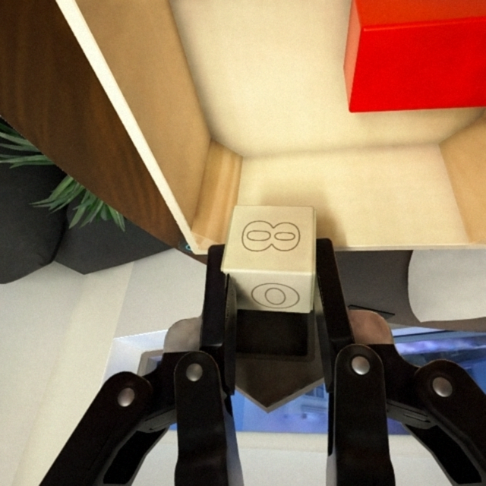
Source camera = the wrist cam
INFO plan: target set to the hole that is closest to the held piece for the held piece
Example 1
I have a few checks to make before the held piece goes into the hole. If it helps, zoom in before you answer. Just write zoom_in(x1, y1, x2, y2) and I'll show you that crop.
zoom_in(200, 220, 380, 400)
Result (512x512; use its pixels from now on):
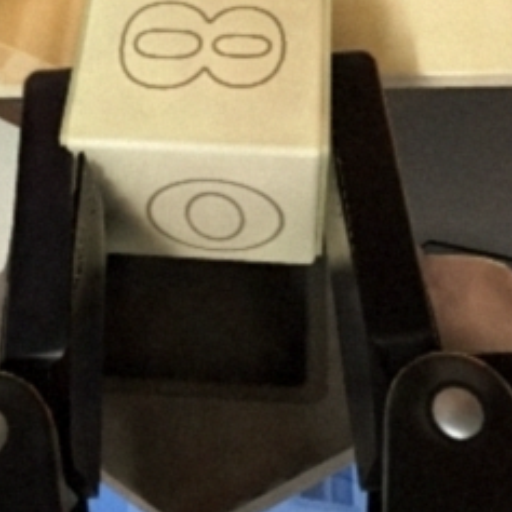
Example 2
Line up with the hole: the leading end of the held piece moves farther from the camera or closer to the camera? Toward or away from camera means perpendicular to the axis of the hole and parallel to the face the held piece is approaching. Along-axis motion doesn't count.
Closer
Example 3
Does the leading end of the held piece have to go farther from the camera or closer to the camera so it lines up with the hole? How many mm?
Closer, 7.7 mm
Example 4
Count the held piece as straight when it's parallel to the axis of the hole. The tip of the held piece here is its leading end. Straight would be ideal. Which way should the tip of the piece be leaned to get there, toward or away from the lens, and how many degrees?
Away from the lens, 3°
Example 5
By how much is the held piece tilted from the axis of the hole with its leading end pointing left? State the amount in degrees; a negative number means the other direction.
-1
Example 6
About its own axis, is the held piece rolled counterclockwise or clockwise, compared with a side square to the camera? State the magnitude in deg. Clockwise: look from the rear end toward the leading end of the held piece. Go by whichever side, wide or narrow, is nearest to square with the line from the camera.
Clockwise, 7°
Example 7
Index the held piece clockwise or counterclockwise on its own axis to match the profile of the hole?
Counterclockwise
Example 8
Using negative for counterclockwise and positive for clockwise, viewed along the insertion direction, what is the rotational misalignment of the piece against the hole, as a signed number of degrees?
+2°
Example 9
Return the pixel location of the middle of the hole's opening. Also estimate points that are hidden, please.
(201,279)
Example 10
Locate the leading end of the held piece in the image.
(214,168)
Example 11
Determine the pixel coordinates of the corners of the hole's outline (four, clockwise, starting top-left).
(103,184), (308,191), (312,388), (83,375)
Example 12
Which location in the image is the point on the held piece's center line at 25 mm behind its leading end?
(207,66)
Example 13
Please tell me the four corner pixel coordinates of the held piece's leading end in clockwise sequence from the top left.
(120,82), (323,89), (323,268), (95,254)
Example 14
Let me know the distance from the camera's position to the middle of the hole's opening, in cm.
16.2 cm
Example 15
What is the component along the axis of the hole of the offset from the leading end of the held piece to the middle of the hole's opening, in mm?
23.1 mm
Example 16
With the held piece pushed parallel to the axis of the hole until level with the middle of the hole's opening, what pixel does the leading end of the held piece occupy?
(216,233)
